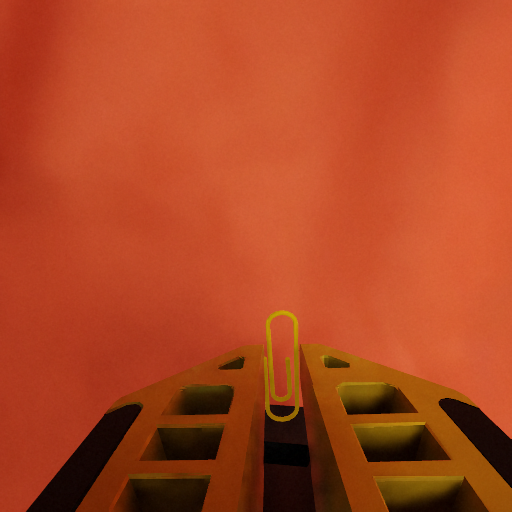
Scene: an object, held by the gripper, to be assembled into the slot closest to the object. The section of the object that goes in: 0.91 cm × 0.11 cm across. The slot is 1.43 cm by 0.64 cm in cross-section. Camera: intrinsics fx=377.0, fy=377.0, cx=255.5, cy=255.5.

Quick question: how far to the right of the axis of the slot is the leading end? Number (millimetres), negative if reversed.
0

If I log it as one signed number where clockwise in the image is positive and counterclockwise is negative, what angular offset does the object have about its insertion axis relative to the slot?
-9°

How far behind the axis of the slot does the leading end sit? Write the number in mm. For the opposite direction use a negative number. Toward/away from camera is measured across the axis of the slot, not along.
2

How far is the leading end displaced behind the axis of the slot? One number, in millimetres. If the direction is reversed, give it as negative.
2

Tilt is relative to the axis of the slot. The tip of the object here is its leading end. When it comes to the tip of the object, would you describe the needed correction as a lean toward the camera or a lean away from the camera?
Away

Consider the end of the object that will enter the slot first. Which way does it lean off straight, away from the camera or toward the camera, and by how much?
Toward the camera, 8°

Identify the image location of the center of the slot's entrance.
[284, 453]

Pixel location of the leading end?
[282, 420]

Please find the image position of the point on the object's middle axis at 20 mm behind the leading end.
[279, 361]

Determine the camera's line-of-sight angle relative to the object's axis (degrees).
42

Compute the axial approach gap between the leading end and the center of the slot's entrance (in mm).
12

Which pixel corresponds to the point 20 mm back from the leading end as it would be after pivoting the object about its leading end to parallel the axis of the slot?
[280, 370]

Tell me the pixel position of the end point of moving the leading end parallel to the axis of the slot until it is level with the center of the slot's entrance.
[284, 447]

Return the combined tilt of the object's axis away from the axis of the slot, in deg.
8
